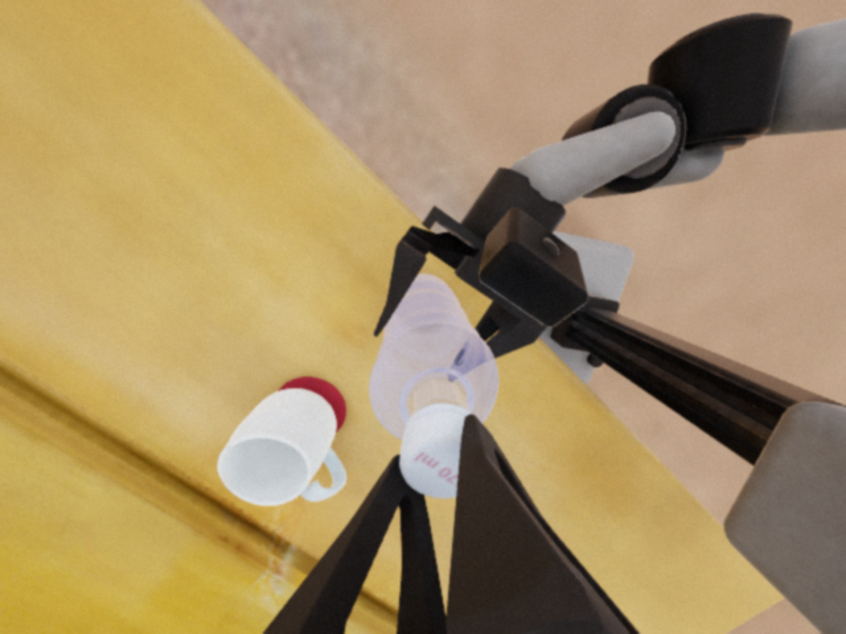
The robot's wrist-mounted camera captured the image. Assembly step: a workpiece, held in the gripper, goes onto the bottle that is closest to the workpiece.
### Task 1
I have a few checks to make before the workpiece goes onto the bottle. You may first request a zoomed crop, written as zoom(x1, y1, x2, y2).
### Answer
zoom(370, 350, 510, 490)
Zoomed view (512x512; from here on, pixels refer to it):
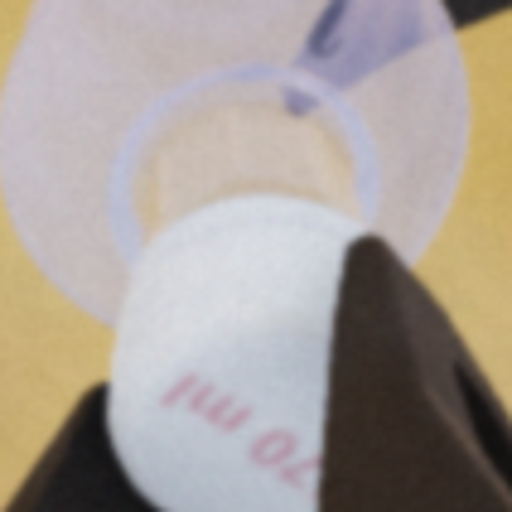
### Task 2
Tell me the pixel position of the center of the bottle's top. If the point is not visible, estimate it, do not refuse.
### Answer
[257, 268]
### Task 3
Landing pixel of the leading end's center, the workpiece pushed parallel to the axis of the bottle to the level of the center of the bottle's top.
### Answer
[261, 286]
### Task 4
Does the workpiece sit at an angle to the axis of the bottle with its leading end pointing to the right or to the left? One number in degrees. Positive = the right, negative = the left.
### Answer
4
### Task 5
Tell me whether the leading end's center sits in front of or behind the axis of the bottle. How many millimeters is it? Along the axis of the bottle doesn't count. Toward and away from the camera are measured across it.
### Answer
2.4 mm behind
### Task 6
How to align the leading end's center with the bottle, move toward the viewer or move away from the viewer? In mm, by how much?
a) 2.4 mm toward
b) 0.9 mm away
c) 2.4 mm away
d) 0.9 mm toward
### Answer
a
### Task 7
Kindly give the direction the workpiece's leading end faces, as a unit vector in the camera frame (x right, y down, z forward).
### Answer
[0.03, -0.38, 0.92]
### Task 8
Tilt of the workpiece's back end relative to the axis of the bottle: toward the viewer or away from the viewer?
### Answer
away
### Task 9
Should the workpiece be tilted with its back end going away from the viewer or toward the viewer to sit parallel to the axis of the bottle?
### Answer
toward
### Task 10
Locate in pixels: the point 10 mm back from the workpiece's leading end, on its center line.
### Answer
[267, 372]
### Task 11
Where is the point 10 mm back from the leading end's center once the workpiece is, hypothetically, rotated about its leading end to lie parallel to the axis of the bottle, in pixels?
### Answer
[273, 363]
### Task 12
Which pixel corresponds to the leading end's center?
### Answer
[264, 305]
